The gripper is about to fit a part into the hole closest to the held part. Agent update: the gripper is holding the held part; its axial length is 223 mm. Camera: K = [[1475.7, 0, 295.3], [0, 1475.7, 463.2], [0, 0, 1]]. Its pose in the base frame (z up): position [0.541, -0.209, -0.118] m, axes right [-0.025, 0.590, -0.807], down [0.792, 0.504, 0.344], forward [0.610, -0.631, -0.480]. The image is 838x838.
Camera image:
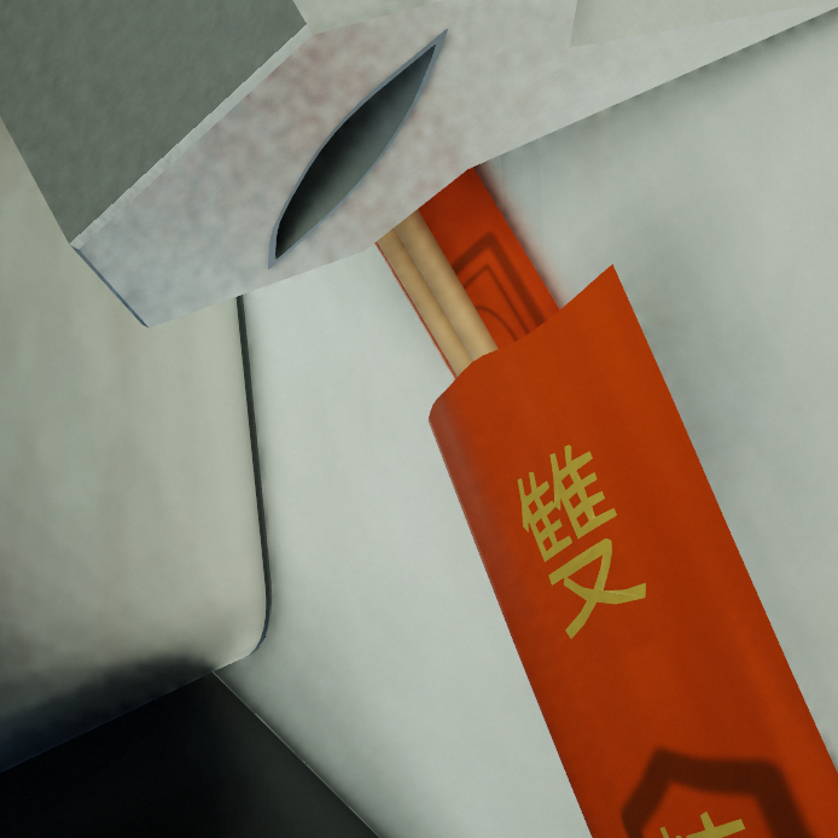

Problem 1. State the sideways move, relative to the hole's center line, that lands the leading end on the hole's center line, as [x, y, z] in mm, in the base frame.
[1.3, -0.9, 3.5]
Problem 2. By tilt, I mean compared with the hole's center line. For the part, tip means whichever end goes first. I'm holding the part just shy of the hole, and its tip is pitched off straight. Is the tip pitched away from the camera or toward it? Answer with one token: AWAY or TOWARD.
AWAY
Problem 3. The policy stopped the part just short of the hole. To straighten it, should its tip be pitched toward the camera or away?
Its tip should be pitched toward the camera.
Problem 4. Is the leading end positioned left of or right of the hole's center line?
right
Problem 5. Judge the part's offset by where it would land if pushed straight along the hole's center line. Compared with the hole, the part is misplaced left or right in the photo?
Right
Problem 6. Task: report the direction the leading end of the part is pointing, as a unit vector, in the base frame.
[-0.54, -0.82, -0.18]
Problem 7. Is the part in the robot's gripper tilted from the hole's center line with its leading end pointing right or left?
right
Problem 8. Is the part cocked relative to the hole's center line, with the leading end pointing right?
yes
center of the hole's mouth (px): (343, 164)
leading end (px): (506, 343)
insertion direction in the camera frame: [-0.48, -0.86, 0.18]
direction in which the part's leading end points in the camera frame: [-0.33, -0.91, 0.27]
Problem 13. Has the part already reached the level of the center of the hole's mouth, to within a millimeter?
no
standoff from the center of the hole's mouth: 1.8 cm
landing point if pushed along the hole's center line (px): (387, 142)
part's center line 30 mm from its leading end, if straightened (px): (717, 698)
